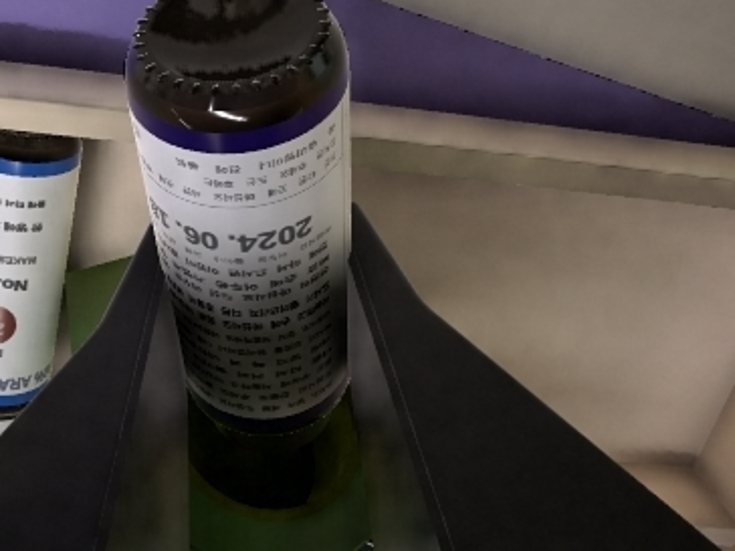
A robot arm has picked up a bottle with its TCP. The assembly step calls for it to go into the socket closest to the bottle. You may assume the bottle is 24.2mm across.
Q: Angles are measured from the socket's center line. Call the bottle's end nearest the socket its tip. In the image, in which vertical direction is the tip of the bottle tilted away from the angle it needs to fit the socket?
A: Down
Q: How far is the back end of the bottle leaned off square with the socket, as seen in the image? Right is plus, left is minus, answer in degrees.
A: -18.9°
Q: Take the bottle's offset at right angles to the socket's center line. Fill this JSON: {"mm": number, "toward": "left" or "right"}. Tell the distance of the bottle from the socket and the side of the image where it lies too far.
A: {"mm": 0.9, "toward": "left"}
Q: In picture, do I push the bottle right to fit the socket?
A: Yes
